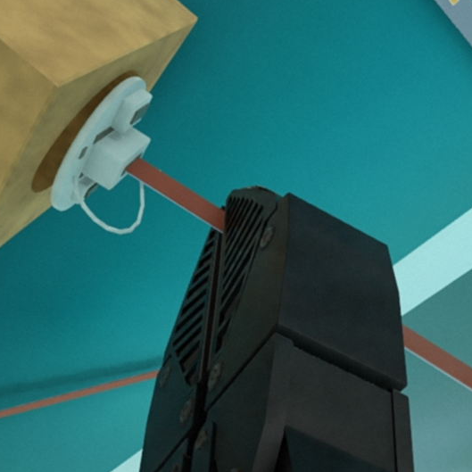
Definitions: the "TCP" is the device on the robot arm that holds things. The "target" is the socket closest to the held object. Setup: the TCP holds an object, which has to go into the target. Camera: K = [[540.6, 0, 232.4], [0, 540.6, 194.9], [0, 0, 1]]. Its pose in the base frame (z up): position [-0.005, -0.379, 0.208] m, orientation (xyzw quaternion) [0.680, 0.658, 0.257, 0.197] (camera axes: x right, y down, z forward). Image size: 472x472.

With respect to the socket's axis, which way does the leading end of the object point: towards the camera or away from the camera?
away
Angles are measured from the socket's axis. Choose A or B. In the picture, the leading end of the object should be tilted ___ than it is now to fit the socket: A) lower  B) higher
B
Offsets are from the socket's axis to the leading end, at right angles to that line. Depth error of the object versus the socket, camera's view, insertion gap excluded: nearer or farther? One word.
nearer
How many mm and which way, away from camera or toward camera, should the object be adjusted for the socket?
2.2 mm away from the camera.
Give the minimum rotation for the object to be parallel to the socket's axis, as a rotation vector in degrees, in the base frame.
[3, 2, -7]
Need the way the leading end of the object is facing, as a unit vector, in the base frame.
[-0.45, -0.81, -0.38]
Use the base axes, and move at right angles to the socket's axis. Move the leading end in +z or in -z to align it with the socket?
-z
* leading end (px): (96, 141)
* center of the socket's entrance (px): (87, 132)
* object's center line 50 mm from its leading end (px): (250, 239)
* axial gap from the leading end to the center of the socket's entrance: 4.1 mm
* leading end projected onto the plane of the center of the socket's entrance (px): (84, 132)
